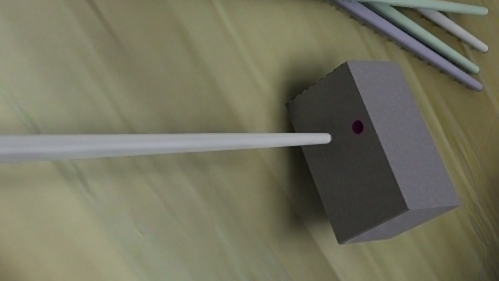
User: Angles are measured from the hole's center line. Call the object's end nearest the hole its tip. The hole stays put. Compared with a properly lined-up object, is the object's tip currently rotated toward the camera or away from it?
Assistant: The tip is rotated 11° away from the camera.
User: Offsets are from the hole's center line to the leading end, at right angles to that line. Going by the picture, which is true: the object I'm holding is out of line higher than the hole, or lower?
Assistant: lower
